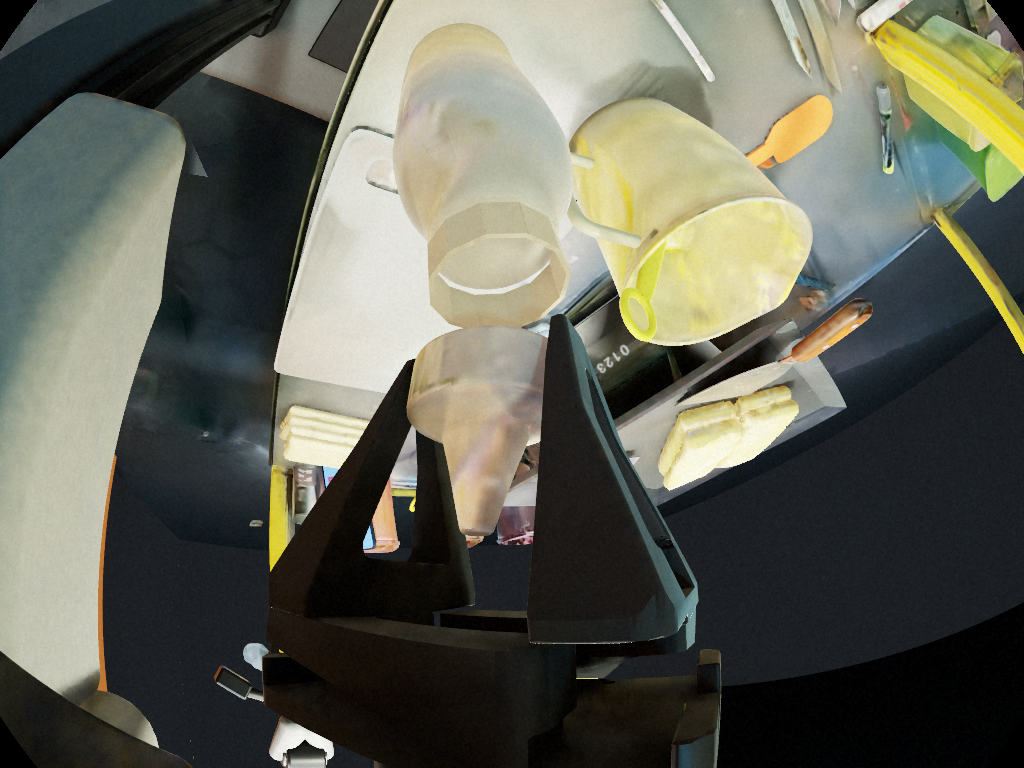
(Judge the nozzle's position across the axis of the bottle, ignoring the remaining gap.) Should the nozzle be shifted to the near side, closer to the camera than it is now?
Yes

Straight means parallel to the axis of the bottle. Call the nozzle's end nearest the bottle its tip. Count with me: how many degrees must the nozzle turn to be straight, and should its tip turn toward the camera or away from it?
2 degrees, toward the camera.

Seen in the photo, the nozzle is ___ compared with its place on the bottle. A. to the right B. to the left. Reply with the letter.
B

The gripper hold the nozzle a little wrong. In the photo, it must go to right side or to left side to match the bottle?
Right side

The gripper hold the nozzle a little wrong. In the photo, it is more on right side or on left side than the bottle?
Left side

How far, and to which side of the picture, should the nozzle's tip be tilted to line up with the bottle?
10° to the left

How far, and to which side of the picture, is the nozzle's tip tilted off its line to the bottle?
10° to the right
